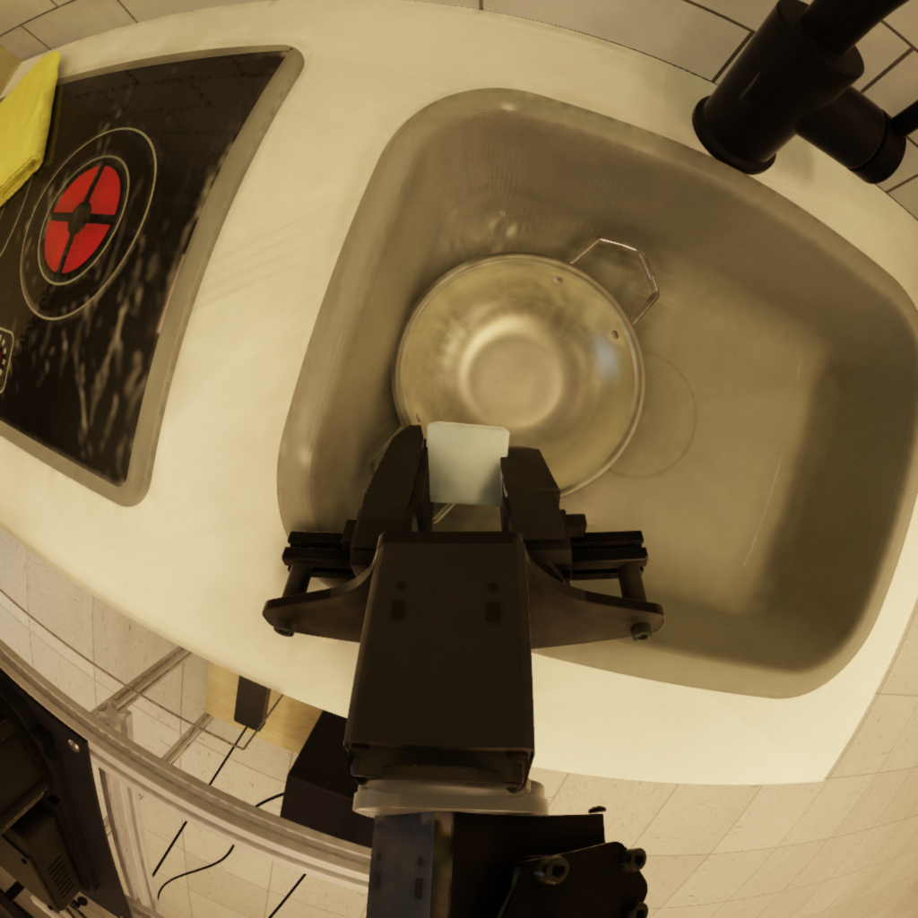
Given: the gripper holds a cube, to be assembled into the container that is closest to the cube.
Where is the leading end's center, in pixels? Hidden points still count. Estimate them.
(468, 456)
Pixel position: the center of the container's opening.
(521, 373)
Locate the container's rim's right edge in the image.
(636, 376)
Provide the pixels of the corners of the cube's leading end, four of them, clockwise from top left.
(436, 421), (506, 425), (501, 492), (432, 487)
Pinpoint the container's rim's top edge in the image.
(518, 259)
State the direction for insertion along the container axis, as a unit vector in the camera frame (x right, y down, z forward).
[0.04, -0.06, 1.00]
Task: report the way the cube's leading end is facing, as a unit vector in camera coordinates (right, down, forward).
[0.06, -0.12, 0.99]
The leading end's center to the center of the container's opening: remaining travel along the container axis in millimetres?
Hard to tell from nearly end-on: roughly 0 to 17 mm. A side view would help.
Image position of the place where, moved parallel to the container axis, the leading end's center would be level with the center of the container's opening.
(469, 455)
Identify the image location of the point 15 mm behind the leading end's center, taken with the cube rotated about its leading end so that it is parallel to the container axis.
(468, 459)
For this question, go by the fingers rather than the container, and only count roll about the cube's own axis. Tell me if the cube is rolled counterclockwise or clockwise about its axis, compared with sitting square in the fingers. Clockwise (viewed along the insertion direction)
clockwise
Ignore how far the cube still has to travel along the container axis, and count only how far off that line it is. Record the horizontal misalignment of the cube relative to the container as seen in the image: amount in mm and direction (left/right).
19.5 mm left
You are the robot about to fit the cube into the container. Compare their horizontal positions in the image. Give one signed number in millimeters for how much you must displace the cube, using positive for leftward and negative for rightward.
-19.5 mm
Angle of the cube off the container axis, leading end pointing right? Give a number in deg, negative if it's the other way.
2
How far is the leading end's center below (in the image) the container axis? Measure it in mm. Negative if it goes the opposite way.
30.7
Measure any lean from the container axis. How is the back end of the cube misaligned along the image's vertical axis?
Tilted down
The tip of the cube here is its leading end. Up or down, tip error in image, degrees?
Up 3°
